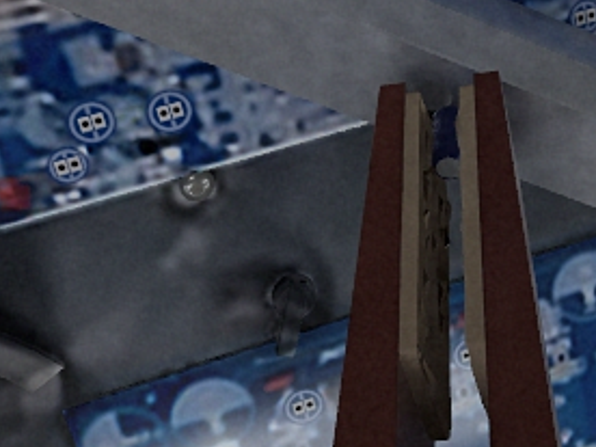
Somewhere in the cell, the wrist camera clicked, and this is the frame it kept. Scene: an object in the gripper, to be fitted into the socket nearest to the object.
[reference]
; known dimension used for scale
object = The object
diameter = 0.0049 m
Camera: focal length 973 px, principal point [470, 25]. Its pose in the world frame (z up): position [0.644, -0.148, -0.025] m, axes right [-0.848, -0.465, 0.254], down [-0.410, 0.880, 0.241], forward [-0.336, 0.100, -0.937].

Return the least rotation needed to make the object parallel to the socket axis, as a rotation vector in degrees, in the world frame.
[-11, 1, 0]
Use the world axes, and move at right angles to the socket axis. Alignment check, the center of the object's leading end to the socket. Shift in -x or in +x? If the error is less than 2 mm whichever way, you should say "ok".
+x
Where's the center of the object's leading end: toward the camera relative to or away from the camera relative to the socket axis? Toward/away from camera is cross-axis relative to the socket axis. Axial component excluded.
Away
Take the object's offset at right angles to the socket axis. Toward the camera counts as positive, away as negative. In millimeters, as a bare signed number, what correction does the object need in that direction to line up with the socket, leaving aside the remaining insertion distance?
1.2
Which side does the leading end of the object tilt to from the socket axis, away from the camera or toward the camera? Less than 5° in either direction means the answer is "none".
Away
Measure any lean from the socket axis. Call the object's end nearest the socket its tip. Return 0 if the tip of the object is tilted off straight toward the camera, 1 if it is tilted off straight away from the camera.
1
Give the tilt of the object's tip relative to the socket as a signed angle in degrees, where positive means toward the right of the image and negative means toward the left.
-4.9°
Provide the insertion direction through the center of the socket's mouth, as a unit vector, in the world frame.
[-0.05, -0.58, -0.81]
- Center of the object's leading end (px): [450, 116]
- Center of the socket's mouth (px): [429, 95]
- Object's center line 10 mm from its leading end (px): [449, 163]
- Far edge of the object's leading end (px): [448, 130]
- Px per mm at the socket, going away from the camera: 4.6
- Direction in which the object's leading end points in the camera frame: [-0.01, -0.56, 0.83]
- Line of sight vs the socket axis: 48.2°
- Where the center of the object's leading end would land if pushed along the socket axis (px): [452, 105]
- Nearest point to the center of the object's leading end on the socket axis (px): [427, 107]
